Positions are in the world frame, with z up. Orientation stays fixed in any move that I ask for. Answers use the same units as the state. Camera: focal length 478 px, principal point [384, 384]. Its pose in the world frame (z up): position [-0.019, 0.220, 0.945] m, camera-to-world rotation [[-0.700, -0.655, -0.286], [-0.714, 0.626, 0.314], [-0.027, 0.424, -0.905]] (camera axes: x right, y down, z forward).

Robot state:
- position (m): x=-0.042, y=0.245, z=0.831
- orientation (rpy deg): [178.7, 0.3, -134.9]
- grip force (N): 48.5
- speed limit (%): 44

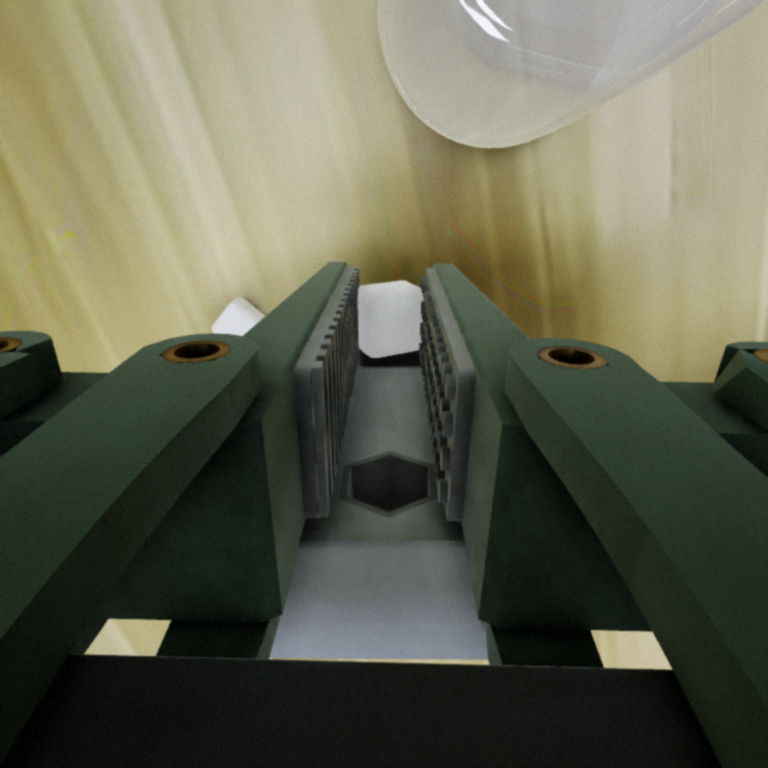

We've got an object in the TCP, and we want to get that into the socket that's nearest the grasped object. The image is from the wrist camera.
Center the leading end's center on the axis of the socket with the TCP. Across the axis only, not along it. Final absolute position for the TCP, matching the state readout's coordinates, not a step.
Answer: x=-0.042, y=0.245, z=0.828
